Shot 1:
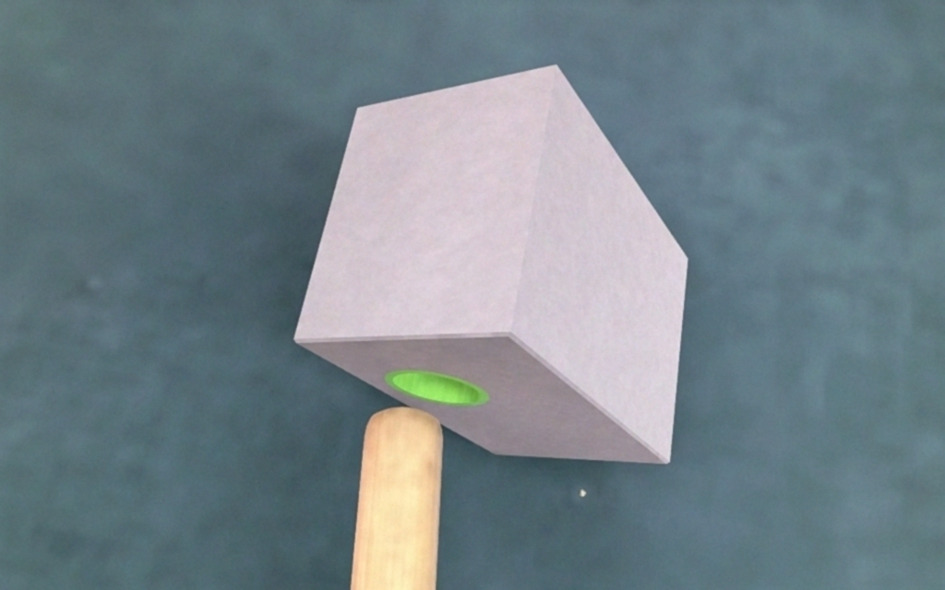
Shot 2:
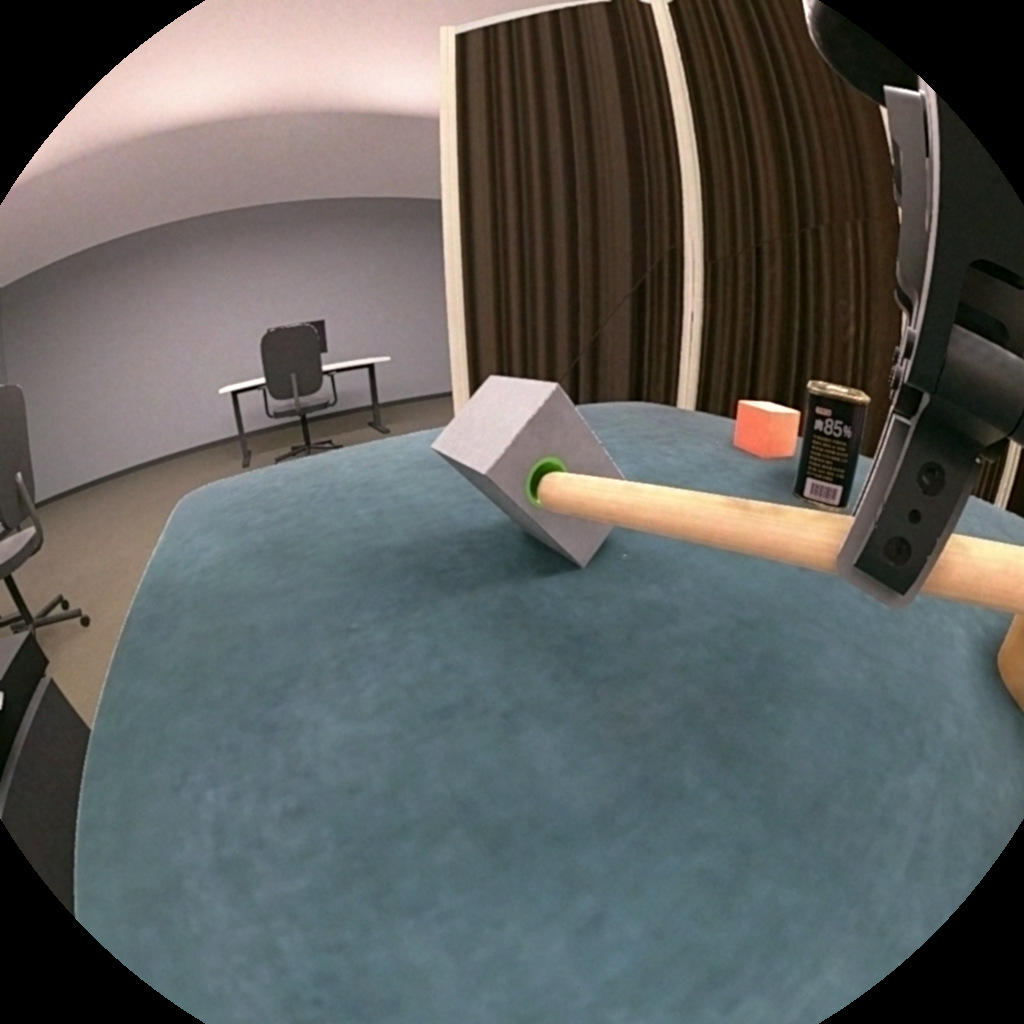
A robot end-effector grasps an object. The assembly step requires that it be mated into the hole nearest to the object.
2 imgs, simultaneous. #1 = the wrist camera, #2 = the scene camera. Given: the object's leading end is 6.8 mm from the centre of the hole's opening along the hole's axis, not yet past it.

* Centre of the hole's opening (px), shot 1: [436, 388]
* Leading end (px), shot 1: [405, 415]
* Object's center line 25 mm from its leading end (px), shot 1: [395, 540]
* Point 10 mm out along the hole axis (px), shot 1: [427, 436]
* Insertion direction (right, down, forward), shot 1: [0.18, -0.91, 0.38]
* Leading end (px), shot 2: [547, 490]
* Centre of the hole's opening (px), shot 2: [547, 482]
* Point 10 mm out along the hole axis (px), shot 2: [562, 489]
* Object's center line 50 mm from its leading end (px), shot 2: [655, 507]
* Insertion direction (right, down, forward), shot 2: [-0.54, -0.33, 0.77]
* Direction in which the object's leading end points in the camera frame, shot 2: [-0.62, -0.15, 0.77]
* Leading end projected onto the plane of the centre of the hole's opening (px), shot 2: [537, 485]
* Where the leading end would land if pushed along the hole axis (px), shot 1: [412, 383]
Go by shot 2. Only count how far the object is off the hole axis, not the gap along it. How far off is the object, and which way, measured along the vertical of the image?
2.8 mm toward the bottom
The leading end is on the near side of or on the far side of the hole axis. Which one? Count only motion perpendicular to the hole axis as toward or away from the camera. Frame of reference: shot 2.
Near side
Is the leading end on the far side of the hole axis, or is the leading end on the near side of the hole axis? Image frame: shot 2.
Near side
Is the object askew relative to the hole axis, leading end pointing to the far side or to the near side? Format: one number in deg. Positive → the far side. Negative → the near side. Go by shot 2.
-1
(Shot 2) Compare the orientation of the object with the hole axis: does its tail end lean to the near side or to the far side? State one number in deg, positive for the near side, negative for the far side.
-1
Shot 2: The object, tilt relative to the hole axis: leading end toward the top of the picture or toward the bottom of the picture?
Down
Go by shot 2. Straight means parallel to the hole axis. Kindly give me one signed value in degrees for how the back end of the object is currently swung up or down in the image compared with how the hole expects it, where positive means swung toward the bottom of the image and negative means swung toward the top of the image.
-11°
